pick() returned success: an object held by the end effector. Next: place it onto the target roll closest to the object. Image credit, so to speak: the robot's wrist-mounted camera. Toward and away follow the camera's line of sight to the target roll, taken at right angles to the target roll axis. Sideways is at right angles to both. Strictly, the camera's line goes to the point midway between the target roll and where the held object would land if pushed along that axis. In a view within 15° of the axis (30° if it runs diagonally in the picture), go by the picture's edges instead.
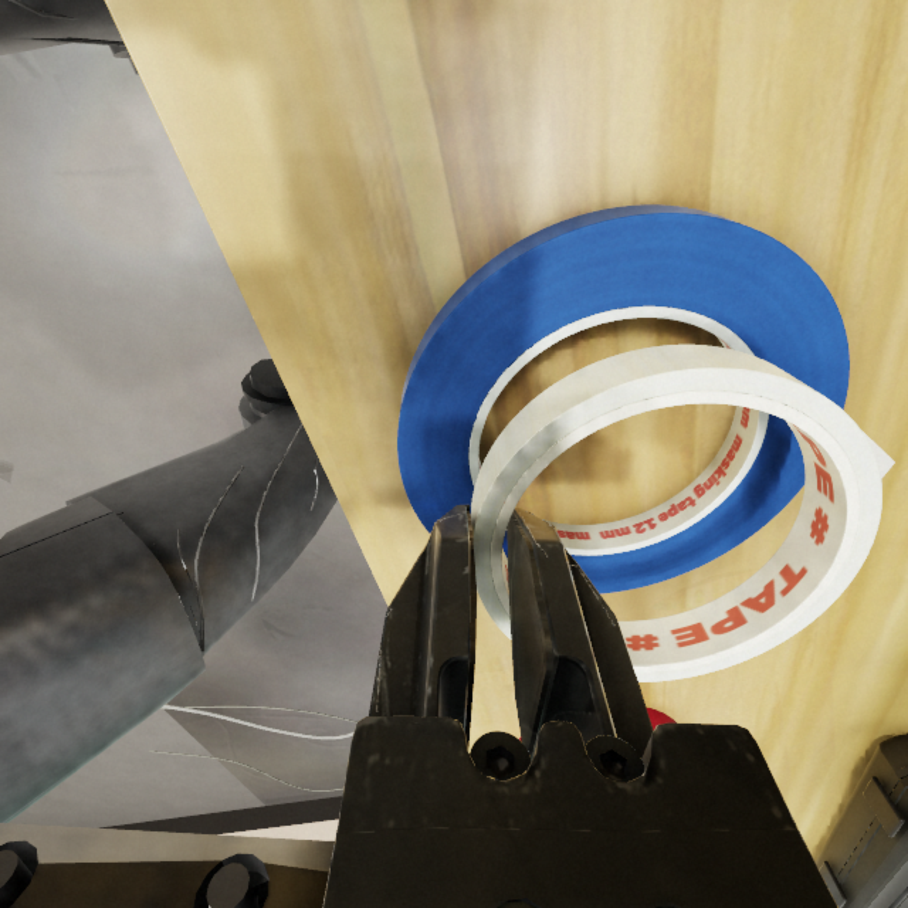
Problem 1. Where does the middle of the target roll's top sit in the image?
[615, 452]
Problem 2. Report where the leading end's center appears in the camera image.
[652, 513]
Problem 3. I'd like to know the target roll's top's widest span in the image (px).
472
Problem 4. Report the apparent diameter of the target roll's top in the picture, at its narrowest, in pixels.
360
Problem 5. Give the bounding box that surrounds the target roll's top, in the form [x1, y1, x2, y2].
[396, 214, 852, 596]
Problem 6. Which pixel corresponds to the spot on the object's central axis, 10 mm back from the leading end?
[665, 538]
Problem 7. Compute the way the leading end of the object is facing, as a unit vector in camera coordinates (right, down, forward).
[0.02, -0.49, 0.87]
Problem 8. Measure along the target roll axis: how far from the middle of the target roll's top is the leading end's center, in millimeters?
15.8 mm
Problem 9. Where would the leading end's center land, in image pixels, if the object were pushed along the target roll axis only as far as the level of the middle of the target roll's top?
[632, 475]
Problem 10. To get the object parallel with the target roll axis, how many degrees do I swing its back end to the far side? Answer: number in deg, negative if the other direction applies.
+6
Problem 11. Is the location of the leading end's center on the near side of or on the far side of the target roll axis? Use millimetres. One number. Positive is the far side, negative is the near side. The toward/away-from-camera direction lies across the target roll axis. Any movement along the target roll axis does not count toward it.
+10.1
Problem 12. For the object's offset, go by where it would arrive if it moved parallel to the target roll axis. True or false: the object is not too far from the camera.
False
